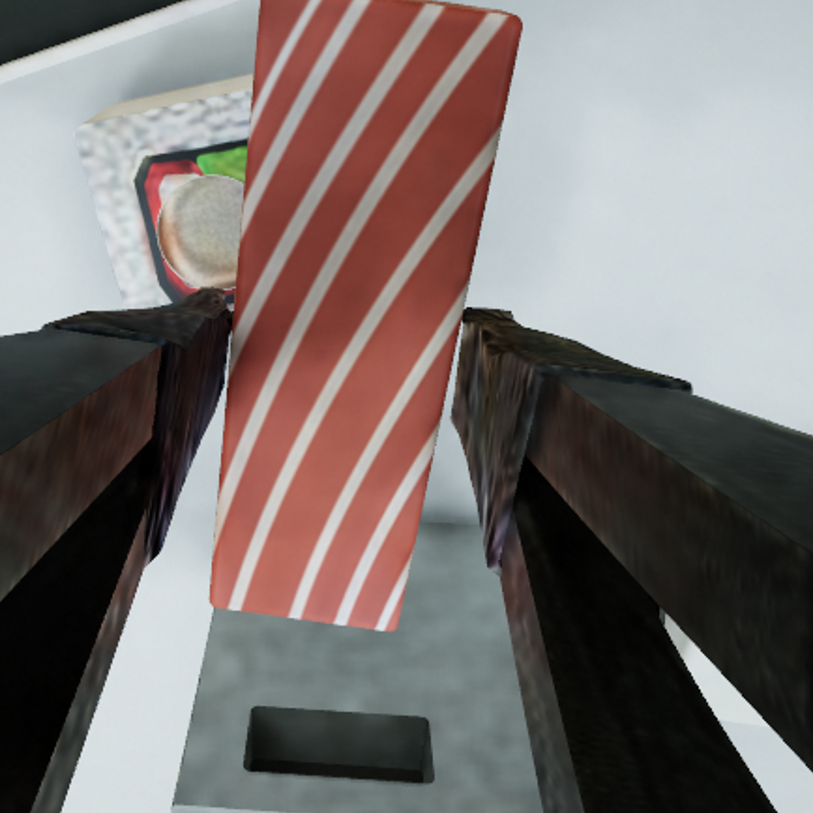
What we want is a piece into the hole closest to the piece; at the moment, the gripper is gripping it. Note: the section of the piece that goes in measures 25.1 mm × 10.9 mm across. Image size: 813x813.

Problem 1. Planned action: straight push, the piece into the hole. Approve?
Not yet. Swing the piece's tail end 5 degrees left, pivoting on its leading end. Shift the piece 5.8 mm right and 1.8 mm toward the camera. Then slide it straight in.

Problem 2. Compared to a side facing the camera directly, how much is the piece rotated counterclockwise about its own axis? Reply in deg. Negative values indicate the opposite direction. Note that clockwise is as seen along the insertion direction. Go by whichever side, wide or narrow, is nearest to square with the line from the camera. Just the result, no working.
2

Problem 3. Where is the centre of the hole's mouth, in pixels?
(338, 743)

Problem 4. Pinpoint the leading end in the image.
(304, 597)

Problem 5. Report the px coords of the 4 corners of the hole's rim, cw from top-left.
(251, 705), (428, 717), (435, 784), (242, 770)

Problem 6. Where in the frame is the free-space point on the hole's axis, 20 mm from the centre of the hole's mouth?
(345, 634)

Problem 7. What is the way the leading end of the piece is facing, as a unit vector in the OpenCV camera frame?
[-0.11, 0.89, 0.45]

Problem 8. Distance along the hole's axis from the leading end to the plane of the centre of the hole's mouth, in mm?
24.4 mm

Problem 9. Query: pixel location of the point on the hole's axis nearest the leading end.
(346, 608)
